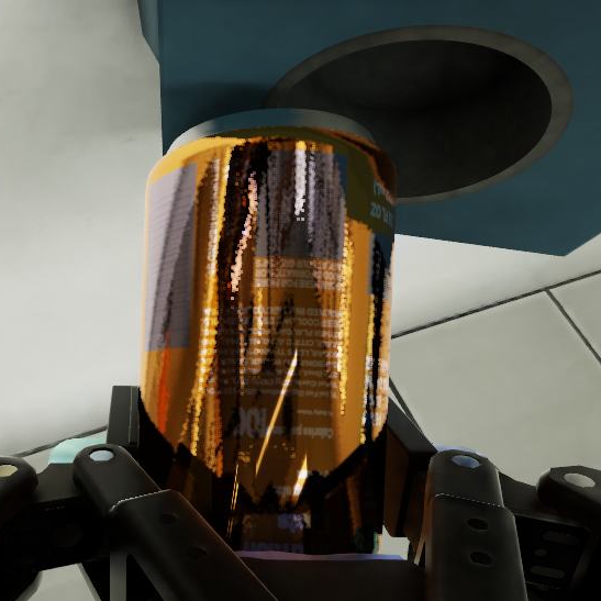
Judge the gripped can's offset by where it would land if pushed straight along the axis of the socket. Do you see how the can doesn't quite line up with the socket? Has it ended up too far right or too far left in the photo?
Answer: It's ended up too far left.

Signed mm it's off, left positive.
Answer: 29 mm

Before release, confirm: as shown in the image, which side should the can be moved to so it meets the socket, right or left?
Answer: Right

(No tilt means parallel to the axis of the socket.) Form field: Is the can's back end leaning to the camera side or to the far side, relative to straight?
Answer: The back end leans 9° to the far side.

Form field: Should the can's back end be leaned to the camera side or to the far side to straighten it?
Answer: The back end should be leaned 9° to the camera side.

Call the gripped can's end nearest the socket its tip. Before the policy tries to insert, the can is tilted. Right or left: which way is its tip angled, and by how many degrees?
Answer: Left, 6 degrees

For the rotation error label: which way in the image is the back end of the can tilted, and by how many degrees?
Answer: Right, 6°
